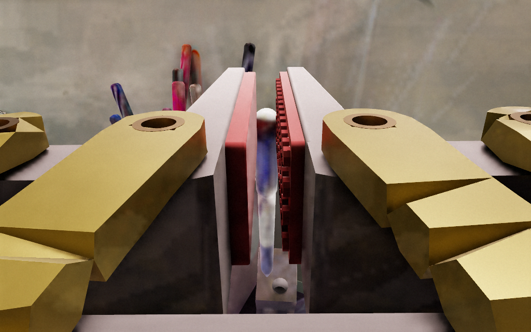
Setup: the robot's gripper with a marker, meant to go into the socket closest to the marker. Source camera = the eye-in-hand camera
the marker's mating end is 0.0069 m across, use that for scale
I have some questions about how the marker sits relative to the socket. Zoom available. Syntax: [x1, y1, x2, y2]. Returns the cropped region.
[210, 220, 310, 320]
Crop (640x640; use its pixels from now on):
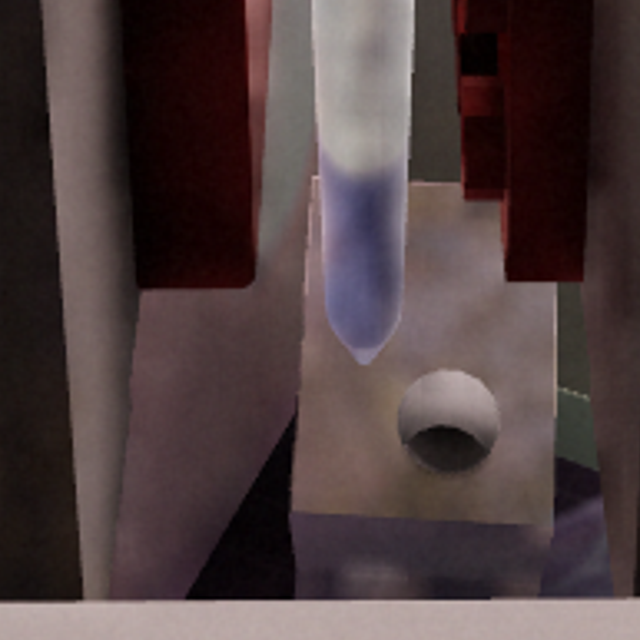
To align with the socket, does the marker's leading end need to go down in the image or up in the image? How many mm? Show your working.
Leading end at [364, 356], socket at [448, 421]
Gap along the axis ≈ 17.1 mm
Pushed straight in, it lands at [365, 404]
Its miss has a component of 17.4 px up in the image
Scale that way ≈ 10.02 px/mm
Offset = 17.4 / 10.02 = 1.7 mm
So: down, 1.7 mm
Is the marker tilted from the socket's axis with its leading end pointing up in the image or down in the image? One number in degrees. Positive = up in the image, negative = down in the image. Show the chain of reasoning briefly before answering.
Leading end at [364, 356]
50 mm back along its center line: [363, 165]
If it were straight, that would be at [359, 175]
The difference has a component of 9.5 px up in the image
At about 12.27 px/mm, that's 9.5 / 12.27 = 0.8 mm
Its tail end leans asin(0.8 / 50) = 1° that way, so its leading end points down in the image
So: -1
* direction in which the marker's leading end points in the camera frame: [0.00, 0.54, 0.84]
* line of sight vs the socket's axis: 14°
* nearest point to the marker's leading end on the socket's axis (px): [451, 374]
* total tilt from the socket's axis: 1°
